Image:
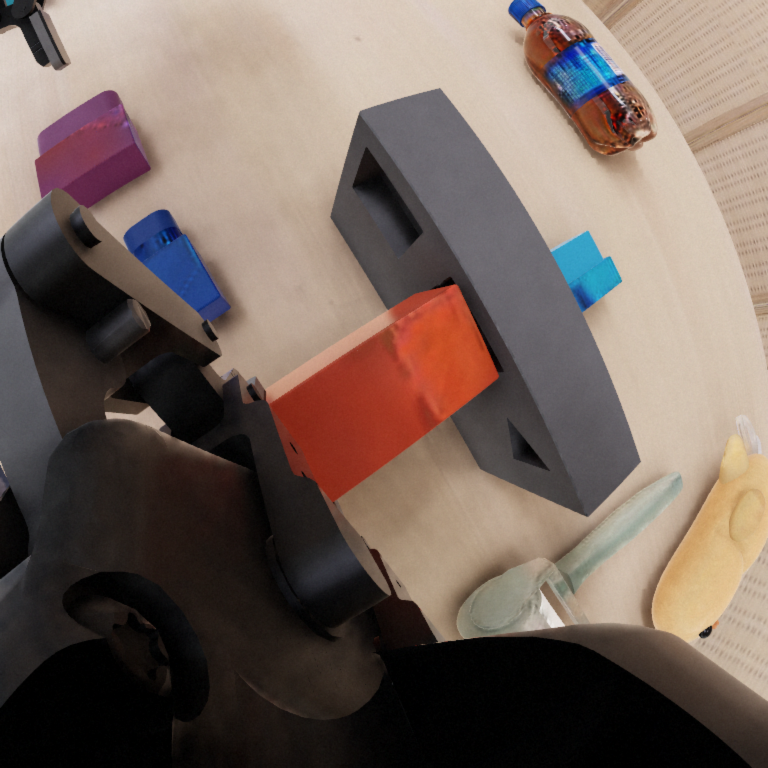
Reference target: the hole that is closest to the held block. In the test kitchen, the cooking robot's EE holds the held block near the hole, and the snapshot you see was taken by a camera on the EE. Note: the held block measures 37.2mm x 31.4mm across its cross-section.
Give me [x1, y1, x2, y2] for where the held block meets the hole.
[250, 130, 610, 490]
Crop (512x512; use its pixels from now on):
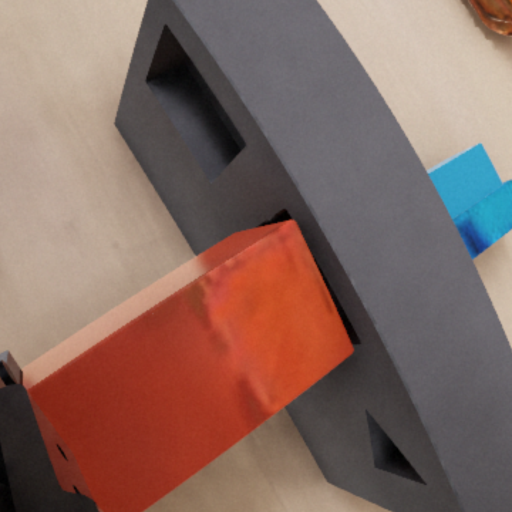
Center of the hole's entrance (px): [297, 284]
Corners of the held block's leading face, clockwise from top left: [236, 230], [295, 217], [358, 350], [293, 340]
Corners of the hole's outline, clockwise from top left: [242, 235], [285, 207], [362, 344], [306, 346]
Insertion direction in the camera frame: [0.83, -0.53, 0.19]
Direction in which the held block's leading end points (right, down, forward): [0.80, -0.55, 0.25]
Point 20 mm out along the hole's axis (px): [238, 322]
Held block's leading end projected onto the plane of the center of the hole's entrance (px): [301, 282]

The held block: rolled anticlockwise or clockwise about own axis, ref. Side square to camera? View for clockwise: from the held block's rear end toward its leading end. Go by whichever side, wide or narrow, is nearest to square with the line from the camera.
Clockwise

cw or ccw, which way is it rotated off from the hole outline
cw

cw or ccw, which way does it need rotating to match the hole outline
ccw

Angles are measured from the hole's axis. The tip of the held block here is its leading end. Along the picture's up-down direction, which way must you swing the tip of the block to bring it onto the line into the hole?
Downward

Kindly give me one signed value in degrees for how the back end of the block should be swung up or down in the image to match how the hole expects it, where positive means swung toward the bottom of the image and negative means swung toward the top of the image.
-2°

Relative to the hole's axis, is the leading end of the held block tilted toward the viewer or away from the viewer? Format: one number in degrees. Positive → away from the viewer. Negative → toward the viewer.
4

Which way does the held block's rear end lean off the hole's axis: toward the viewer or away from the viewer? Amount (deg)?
4° toward
